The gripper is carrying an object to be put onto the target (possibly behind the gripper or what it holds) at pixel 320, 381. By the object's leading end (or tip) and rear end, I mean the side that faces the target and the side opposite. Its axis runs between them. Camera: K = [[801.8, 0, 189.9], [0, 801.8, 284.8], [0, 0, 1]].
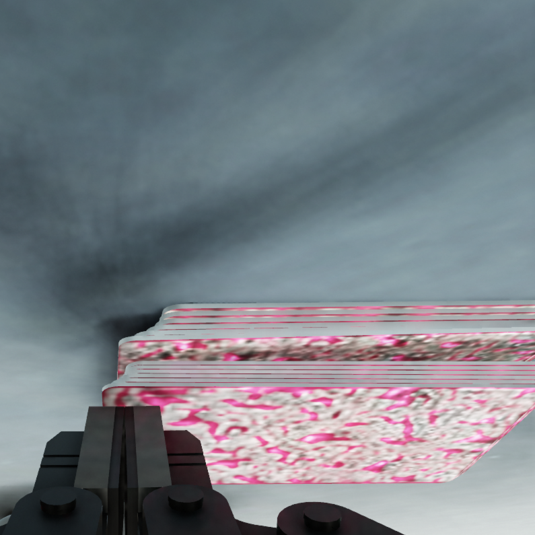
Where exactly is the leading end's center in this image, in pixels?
[321, 420]
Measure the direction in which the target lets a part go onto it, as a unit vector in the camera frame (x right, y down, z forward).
[-0.06, -0.91, 0.40]
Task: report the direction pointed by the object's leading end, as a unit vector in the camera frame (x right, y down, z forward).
[-0.03, -0.85, 0.53]
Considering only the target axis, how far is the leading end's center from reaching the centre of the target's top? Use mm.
8 mm
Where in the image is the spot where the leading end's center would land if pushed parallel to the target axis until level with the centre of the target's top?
[317, 387]
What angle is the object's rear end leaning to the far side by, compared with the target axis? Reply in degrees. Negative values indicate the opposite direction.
-8
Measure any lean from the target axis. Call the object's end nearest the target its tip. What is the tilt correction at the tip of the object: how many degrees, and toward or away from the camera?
8° toward the camera
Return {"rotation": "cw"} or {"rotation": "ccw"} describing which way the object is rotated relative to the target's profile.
{"rotation": "ccw"}
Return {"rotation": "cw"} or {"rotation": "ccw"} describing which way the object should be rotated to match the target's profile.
{"rotation": "cw"}
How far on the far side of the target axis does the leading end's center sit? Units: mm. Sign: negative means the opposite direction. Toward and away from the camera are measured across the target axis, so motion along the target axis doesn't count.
5
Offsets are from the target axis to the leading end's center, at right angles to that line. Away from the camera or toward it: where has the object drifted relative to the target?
Away from it
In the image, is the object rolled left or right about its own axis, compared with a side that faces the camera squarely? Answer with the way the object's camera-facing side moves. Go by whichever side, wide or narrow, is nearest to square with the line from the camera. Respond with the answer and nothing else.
Right
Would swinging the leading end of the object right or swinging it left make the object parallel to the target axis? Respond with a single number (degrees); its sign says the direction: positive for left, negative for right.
0
